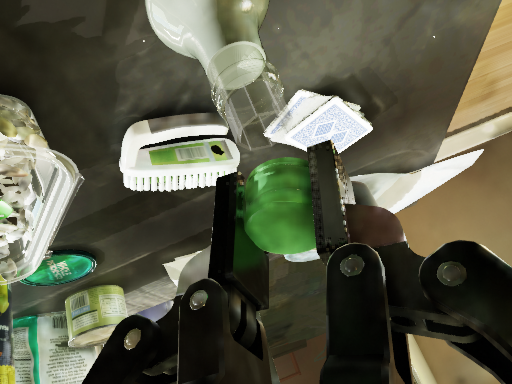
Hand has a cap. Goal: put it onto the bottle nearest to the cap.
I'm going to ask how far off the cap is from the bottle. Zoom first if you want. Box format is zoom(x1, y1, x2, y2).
zoom(190, 80, 380, 270)
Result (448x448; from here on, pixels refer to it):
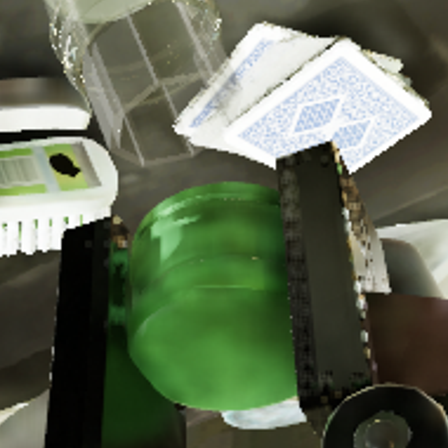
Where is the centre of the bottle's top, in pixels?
(176, 121)
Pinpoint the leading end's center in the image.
(227, 250)
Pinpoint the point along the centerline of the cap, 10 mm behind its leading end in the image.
(230, 308)
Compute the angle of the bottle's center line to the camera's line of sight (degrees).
55
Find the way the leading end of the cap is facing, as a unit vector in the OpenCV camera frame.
[0.01, -0.75, 0.67]
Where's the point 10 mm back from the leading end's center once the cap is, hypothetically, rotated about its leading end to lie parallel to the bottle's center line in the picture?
(254, 314)
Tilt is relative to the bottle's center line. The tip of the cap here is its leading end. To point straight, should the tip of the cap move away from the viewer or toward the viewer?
toward
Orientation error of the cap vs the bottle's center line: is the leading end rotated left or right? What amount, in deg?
15° right
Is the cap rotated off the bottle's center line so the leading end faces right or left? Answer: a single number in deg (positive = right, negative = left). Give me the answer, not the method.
15
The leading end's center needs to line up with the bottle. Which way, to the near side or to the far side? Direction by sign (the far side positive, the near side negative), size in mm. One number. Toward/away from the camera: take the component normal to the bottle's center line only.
-2.2
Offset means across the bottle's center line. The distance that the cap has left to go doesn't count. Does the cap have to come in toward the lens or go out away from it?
in
